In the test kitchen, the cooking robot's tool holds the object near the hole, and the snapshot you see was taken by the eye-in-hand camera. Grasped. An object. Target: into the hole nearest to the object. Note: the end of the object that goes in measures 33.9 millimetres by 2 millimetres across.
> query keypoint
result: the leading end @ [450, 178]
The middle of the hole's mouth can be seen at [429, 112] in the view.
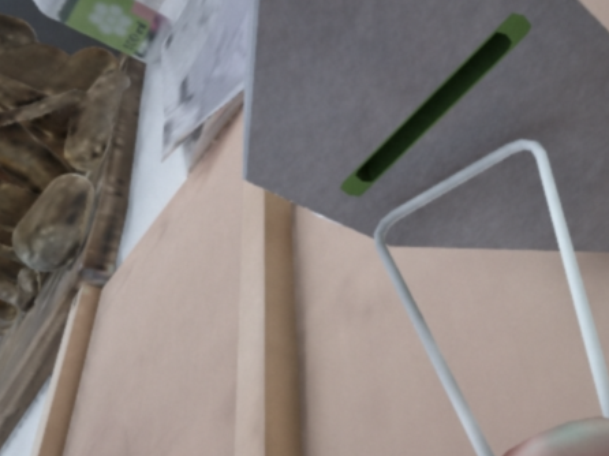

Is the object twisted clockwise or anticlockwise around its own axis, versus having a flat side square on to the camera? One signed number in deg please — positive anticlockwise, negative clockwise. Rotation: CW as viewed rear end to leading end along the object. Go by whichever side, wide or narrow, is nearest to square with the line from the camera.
13

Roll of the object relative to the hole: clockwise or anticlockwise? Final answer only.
Clockwise

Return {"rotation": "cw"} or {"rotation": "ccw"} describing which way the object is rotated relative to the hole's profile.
{"rotation": "cw"}

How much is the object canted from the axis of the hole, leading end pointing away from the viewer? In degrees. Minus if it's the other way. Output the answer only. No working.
1

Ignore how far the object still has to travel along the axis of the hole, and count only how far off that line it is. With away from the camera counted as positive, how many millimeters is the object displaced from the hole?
13.3 mm

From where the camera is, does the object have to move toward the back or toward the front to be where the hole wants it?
front
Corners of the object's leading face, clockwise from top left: [378, 214], [520, 133], [525, 140], [384, 220]
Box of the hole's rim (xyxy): [352, 28, 515, 184]
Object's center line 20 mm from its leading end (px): [481, 263]
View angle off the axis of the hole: 39°
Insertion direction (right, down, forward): [-0.22, -0.64, 0.74]

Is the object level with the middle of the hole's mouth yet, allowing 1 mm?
No
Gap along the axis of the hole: 2.8 mm
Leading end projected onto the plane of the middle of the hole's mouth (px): [446, 167]
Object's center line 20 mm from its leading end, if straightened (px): [482, 264]
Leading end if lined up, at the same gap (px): [433, 122]
